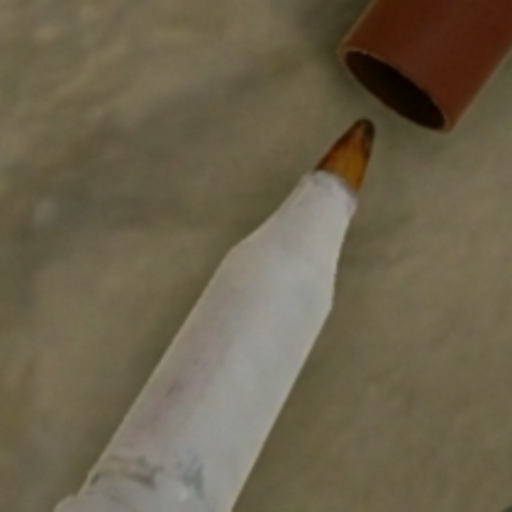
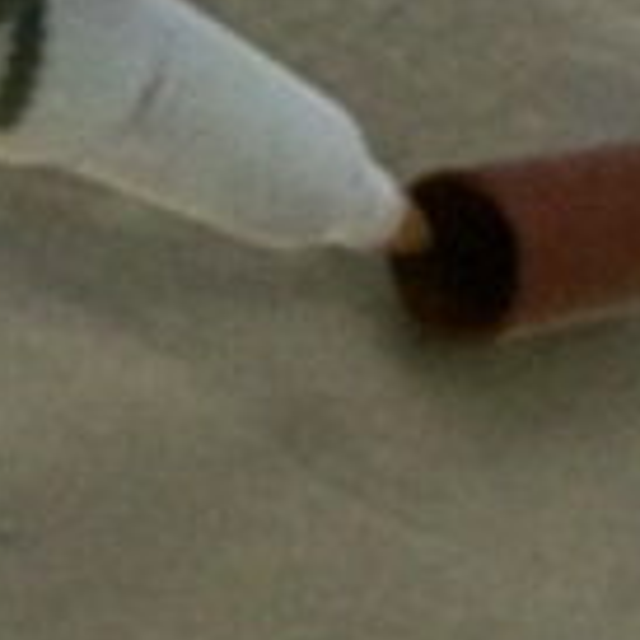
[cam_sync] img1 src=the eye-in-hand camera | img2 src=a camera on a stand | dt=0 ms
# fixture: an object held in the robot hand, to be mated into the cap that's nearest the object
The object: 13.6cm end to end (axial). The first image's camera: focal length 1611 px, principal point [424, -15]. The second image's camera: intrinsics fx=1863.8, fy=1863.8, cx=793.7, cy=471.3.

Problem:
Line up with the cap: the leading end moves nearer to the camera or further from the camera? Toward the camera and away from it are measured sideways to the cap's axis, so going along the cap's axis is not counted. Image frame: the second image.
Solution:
further

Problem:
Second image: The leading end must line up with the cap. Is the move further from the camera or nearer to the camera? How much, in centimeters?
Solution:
further, 0.09 cm
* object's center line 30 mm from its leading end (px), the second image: [134, 88]
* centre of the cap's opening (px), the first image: [394, 90]
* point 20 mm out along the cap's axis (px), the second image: [208, 309]
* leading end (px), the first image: [368, 122]
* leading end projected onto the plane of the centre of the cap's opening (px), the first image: [397, 83]
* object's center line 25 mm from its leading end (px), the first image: [218, 390]

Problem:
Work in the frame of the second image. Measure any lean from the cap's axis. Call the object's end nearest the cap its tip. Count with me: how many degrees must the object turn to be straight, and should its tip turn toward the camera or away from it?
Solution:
19 degrees, toward the camera.

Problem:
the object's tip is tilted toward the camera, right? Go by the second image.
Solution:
no
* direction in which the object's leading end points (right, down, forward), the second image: [0.21, 0.09, 0.97]
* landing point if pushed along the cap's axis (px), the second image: [461, 231]
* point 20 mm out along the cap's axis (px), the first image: [234, 304]
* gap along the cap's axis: 0.37 cm

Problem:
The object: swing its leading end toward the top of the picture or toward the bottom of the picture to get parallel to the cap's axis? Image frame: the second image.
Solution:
up

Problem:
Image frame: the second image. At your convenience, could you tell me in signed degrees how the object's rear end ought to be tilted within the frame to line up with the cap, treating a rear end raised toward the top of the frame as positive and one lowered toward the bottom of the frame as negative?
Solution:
-16°
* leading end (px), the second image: [420, 238]
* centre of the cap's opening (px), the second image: [455, 258]

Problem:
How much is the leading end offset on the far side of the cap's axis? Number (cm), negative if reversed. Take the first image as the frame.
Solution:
-0.18

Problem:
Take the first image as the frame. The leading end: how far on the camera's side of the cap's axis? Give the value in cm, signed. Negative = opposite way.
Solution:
0.18

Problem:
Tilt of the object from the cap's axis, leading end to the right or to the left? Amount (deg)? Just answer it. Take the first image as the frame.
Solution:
left, 6°

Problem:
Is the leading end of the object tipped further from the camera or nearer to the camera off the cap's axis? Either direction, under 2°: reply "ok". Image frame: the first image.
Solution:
further

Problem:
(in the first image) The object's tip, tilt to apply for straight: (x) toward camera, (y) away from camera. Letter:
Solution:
x
